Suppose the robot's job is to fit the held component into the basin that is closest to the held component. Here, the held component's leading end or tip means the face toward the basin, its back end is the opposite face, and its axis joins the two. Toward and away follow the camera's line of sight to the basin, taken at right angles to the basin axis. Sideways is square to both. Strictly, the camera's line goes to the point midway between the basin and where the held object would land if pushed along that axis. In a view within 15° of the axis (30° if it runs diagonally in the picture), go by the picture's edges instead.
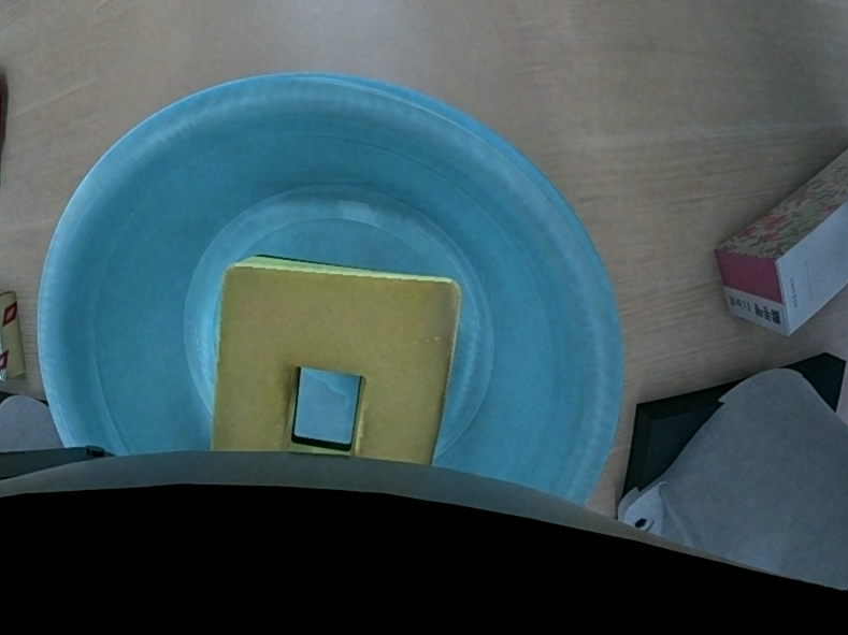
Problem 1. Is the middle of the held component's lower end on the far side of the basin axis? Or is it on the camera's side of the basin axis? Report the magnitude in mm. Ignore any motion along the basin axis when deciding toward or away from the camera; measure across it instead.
16.5 mm to the camera's side
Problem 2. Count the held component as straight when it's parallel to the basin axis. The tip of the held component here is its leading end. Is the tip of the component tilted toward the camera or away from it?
away
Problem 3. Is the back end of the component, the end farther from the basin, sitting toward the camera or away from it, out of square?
Toward the camera
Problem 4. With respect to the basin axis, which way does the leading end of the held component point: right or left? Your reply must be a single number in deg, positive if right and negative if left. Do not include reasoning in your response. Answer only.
-5
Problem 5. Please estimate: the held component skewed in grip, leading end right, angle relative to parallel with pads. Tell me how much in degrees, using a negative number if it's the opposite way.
+3
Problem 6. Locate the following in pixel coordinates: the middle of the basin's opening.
(285, 409)
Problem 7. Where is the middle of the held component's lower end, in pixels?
(327, 405)
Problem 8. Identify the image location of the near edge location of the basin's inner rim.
(435, 155)
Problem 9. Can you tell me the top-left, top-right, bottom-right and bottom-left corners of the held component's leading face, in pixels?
(249, 253), (442, 276), (396, 527), (229, 502)
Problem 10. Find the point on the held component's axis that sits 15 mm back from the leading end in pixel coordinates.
(323, 422)
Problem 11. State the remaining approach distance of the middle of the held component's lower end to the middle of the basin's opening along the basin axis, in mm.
10.1 mm
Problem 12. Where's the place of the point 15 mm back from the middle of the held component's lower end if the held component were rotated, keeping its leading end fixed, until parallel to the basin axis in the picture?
(317, 424)
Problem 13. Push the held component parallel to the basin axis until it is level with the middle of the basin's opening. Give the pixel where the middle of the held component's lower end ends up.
(333, 394)
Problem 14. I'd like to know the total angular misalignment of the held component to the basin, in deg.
9
